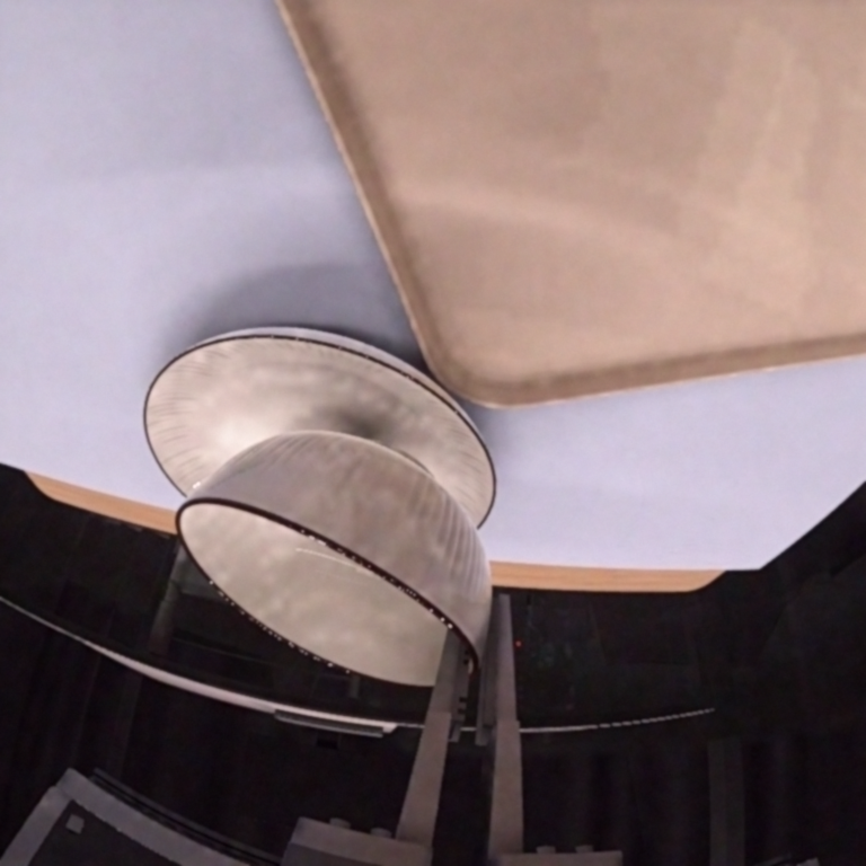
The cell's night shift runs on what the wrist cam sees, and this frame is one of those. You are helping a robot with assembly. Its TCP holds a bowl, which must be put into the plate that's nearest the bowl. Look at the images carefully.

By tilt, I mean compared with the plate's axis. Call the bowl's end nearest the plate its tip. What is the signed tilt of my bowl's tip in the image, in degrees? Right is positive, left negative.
16°
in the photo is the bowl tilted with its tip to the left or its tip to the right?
right
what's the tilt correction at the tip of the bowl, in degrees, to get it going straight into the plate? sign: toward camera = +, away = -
+2°
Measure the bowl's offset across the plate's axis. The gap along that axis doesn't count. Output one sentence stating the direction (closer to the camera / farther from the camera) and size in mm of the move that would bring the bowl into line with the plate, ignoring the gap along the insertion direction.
Move it 30.2 mm farther from the camera.
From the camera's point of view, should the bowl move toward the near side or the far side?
Toward the far side.
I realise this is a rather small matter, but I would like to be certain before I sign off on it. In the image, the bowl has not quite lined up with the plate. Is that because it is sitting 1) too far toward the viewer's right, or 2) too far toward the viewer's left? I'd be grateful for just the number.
1
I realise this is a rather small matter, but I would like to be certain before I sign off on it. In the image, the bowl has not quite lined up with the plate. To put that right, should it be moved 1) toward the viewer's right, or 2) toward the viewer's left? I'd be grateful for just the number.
2
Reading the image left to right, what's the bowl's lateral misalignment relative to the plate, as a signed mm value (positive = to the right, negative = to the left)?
+33.4 mm
